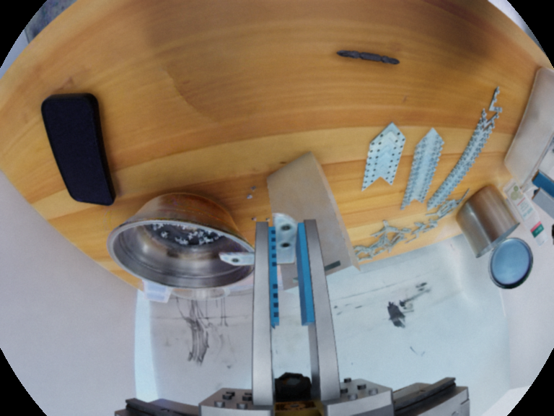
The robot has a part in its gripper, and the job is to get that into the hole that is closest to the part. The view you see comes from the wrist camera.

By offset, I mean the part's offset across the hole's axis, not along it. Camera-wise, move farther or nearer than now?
Farther
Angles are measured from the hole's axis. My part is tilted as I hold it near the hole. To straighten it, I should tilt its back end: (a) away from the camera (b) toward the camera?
b
